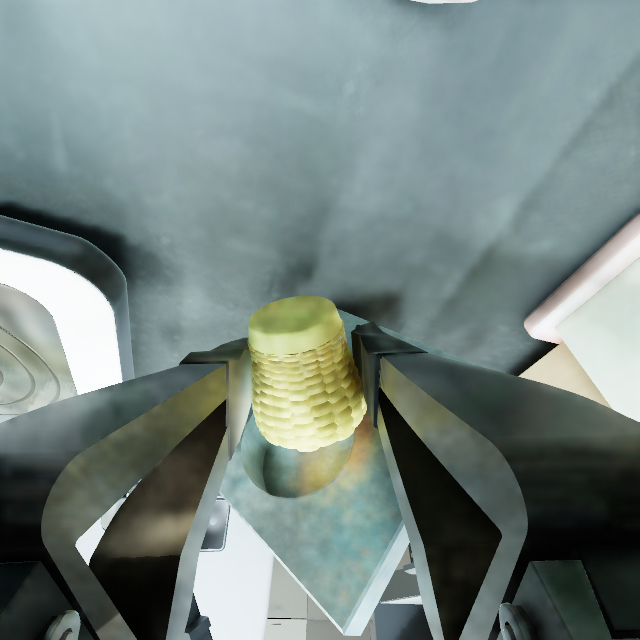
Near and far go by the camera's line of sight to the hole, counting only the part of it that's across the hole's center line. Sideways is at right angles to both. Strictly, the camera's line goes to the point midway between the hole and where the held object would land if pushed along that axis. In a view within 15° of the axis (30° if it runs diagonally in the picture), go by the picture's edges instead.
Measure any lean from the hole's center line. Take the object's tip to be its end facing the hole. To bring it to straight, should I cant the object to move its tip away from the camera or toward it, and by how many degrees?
Tip away from the camera, 15°
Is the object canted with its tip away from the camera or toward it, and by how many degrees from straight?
Tip toward the camera, 15°
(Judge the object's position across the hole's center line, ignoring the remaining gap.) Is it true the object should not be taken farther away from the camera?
Yes
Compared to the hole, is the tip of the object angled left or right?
Left.
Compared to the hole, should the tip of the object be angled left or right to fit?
Right.
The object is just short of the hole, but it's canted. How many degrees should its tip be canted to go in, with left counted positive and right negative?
-12°
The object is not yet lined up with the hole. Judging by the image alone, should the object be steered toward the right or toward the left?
Toward the left
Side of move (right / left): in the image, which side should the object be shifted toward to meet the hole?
Left
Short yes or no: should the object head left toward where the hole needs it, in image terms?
Yes
